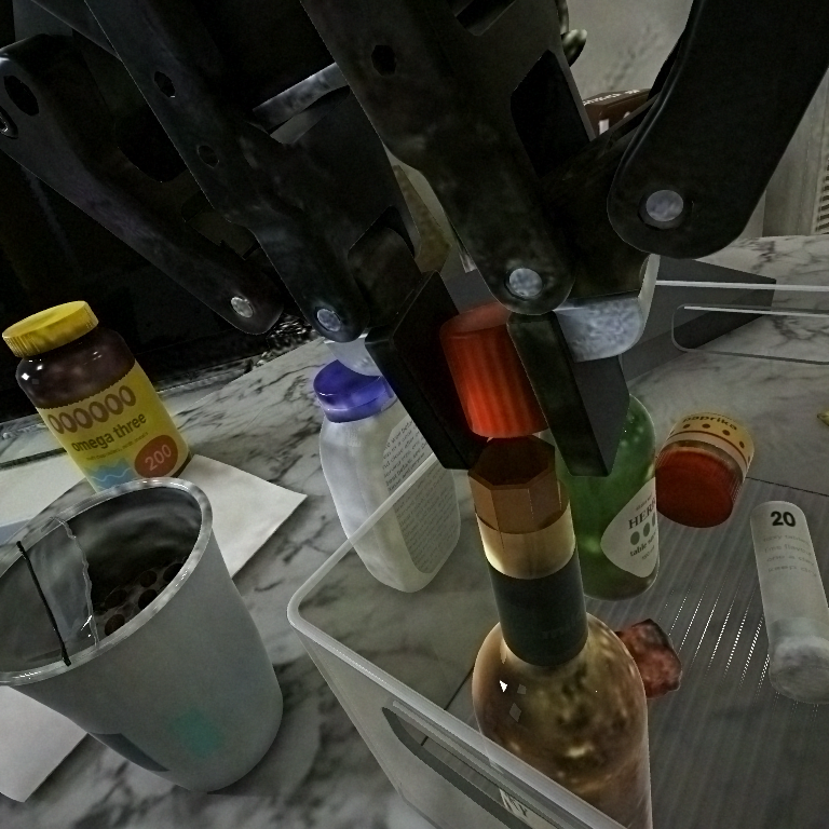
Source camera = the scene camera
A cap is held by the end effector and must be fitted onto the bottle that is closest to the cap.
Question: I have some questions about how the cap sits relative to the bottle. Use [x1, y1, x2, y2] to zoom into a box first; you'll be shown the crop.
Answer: [410, 260, 670, 520]
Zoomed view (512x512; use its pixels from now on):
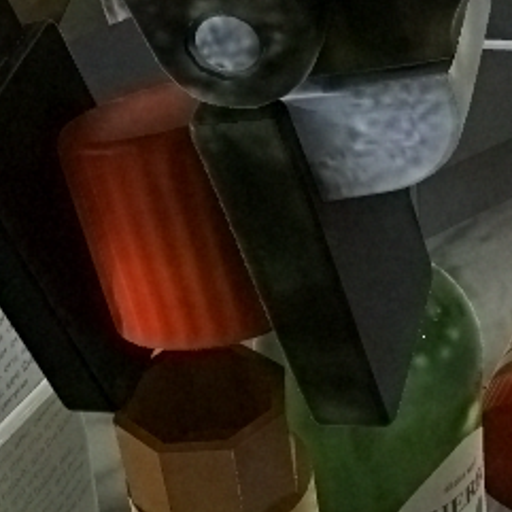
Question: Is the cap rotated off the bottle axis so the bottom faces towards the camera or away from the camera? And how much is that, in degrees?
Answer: 13 degrees towards
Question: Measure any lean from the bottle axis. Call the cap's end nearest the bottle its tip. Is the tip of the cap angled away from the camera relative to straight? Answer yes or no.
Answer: no
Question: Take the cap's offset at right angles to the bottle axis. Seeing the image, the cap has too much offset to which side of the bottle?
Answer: The right
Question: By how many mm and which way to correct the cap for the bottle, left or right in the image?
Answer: 4.0 mm left
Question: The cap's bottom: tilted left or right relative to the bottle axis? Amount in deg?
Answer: 4 degrees right
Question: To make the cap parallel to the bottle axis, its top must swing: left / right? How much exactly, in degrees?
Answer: 4 degrees right
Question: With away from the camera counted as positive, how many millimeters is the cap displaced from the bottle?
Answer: 2.8 mm
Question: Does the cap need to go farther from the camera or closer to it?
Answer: Closer to the camera, by 2.8 mm.
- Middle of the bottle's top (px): [199, 393]
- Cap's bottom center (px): [222, 300]
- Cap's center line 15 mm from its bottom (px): [187, 161]
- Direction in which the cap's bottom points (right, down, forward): [0.29, 0.90, 0.32]
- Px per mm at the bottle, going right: 9.7
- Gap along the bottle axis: 9.3 mm
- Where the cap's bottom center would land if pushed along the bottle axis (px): [234, 371]
